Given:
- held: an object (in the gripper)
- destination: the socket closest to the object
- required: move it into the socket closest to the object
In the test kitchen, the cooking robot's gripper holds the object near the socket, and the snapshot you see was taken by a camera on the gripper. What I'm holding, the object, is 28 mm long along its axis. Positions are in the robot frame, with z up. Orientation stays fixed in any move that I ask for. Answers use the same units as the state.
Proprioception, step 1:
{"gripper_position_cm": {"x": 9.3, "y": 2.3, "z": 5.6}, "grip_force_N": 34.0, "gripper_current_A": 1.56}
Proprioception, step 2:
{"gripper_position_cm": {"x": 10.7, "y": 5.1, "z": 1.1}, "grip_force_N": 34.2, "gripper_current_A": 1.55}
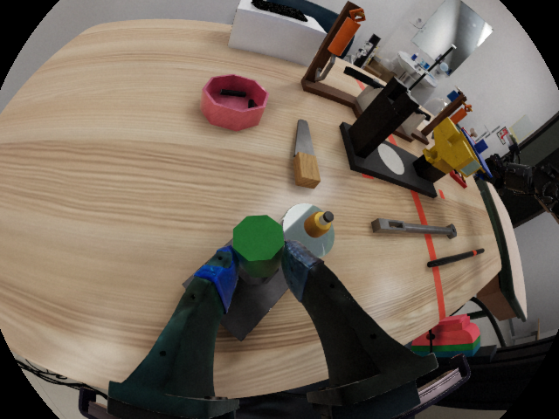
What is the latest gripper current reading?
1.55 A
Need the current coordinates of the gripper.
{"x": 10.7, "y": 5.1, "z": 1.1}
